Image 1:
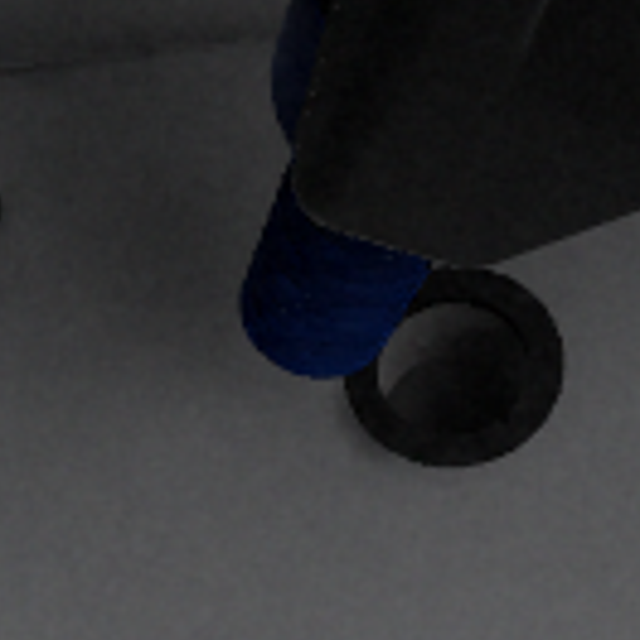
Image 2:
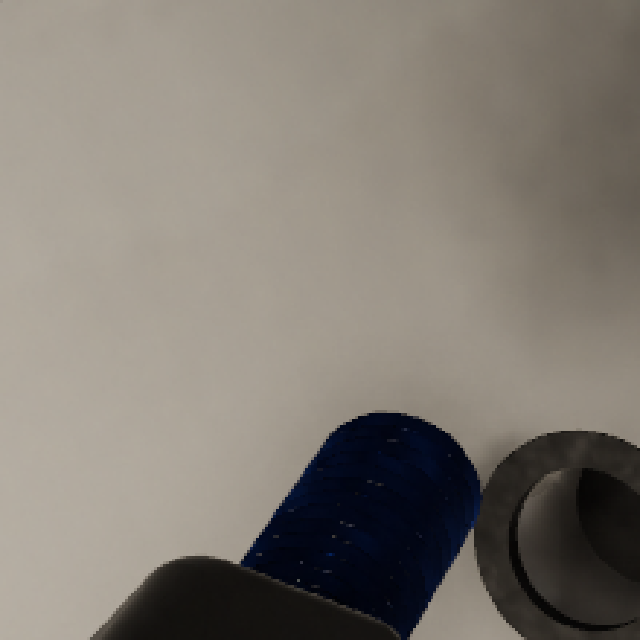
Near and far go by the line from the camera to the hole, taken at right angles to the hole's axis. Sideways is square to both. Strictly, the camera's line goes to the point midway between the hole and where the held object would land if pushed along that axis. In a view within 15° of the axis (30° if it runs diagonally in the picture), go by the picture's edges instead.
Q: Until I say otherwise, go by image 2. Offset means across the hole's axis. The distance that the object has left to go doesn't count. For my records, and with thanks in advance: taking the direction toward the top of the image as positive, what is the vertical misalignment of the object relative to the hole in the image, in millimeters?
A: +7.5 mm

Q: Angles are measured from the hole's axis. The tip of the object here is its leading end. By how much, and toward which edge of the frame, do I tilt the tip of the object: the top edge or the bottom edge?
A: 16.6° toward the bottom edge
